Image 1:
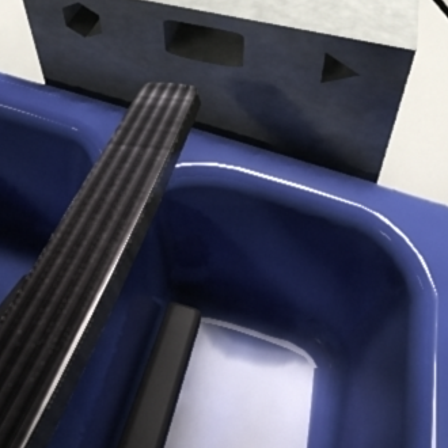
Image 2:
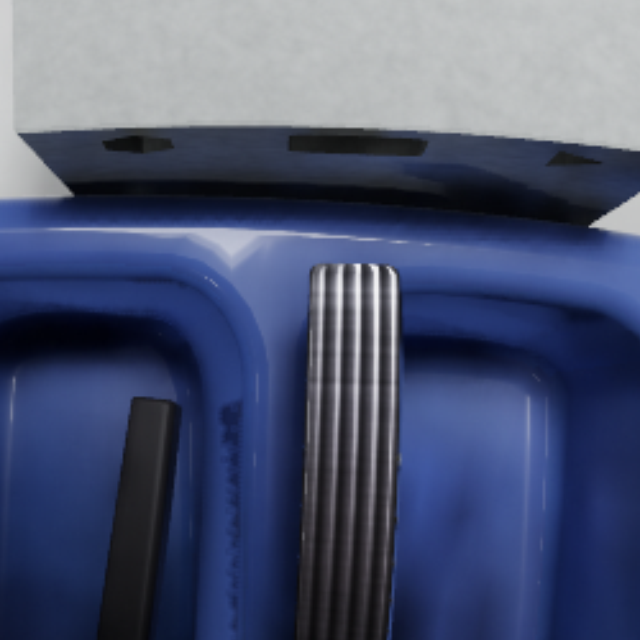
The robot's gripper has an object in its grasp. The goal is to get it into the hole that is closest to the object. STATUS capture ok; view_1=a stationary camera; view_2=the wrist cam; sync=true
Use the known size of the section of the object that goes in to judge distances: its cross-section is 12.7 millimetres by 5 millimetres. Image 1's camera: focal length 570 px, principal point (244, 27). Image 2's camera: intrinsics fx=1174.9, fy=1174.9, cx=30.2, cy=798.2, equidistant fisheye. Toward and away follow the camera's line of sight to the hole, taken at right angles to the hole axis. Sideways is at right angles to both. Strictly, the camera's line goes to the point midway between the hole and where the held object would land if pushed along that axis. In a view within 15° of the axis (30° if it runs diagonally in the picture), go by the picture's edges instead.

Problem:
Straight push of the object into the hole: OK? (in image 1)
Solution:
No. Roll the object 11.5° clockwise, as seen from its rear end. Then push it straight in.
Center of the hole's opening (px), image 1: (203, 44)
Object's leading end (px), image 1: (173, 91)
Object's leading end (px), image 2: (356, 265)
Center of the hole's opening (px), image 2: (357, 145)
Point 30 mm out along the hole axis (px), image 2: (360, 365)
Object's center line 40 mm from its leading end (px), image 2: (345, 567)
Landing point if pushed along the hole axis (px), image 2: (353, 141)
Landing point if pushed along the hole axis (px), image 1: (200, 37)
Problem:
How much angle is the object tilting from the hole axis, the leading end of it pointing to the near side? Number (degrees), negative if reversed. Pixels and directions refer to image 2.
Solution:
0.8
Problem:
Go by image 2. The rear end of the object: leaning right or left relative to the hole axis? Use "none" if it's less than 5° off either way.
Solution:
none
